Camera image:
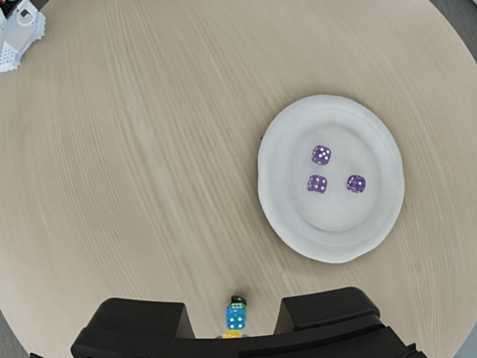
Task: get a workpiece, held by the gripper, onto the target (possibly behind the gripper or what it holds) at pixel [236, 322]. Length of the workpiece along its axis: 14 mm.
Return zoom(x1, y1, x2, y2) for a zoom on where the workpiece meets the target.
zoom(170, 258, 270, 358)
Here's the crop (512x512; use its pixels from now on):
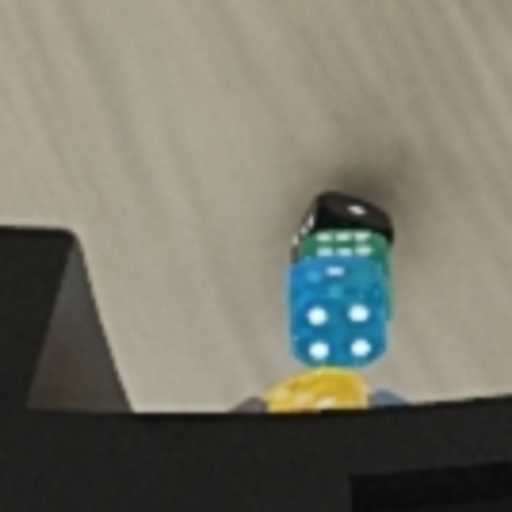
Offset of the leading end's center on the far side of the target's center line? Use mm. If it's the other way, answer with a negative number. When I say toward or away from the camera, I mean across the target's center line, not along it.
4
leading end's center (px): x=323, y=410
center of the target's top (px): x=339, y=332
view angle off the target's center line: 29°
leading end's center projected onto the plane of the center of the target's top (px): x=319, y=356
